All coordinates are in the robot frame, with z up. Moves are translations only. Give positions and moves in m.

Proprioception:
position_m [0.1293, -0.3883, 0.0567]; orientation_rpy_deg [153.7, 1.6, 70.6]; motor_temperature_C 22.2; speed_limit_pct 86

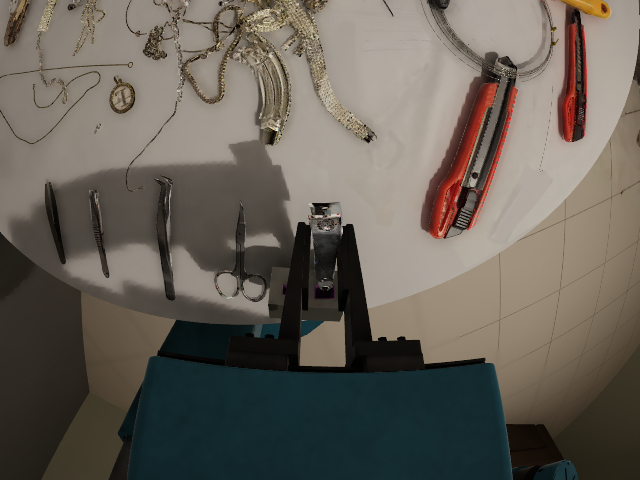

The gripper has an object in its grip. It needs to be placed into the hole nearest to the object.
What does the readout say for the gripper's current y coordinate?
-0.3883 m
